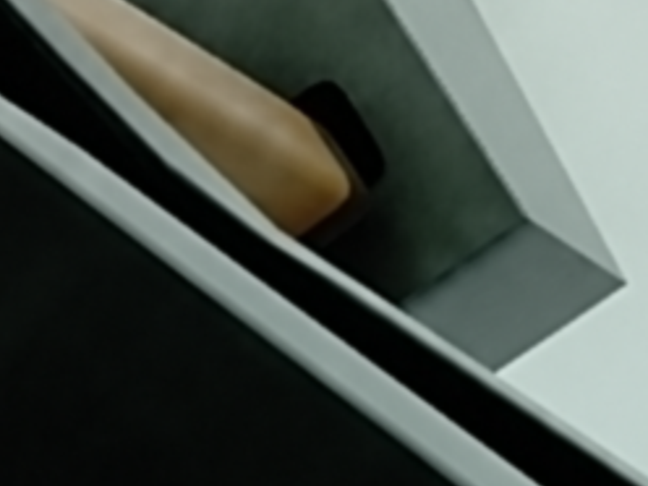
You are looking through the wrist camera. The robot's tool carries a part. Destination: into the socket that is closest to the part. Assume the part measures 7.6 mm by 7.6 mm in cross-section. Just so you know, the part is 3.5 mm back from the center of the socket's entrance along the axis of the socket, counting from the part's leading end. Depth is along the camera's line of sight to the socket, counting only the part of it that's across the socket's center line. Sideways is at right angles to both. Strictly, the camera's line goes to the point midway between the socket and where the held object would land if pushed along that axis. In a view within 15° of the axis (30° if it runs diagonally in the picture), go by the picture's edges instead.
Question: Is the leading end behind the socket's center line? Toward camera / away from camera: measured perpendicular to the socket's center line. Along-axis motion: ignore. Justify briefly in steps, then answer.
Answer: Leading end at [307, 196], socket at [312, 155]
Gap along the axis ≈ 3.5 mm
Pushed straight in, it lands at [325, 206]
Its miss has a component of 36.4 px toward the viewer
Scale that way ≈ 13.96 px/mm
Offset = 36.4 / 13.96 = 2.6 mm
Answer: No

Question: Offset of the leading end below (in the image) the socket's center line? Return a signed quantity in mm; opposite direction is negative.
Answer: 2.5

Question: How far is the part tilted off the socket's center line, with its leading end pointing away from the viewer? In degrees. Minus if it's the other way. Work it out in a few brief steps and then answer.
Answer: If it were straight, the part would be seen about 23° from end-on
It's seen about 22° from end-on
Its rear end leans 23 - 22 = 1° toward the viewer, so its leading end points away from the viewer
Answer: 1

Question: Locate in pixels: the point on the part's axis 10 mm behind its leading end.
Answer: [255, 167]

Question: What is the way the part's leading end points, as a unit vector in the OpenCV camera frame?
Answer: [0.43, 0.31, 0.85]

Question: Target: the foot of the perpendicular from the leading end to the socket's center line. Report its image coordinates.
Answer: [294, 144]
